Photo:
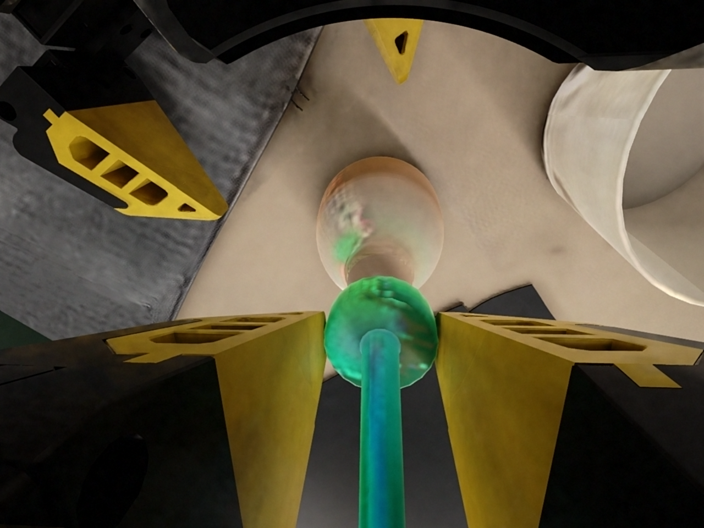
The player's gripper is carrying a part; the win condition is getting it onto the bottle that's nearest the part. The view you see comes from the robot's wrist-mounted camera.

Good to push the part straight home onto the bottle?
Not yet. Swing the part's back end 8° away from the camera, pivoting on its leading end. Then push it straight on.
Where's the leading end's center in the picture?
[380, 324]
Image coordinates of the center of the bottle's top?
[379, 284]
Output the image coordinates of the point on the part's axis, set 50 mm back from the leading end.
[377, 467]
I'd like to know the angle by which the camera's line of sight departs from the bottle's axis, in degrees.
29°
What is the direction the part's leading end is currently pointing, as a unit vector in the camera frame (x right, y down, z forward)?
[0.09, -0.30, 0.95]
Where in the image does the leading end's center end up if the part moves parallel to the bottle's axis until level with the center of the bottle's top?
[380, 284]
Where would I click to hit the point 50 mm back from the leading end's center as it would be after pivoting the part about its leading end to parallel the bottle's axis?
[382, 495]
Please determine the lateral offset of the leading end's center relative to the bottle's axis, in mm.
0 mm
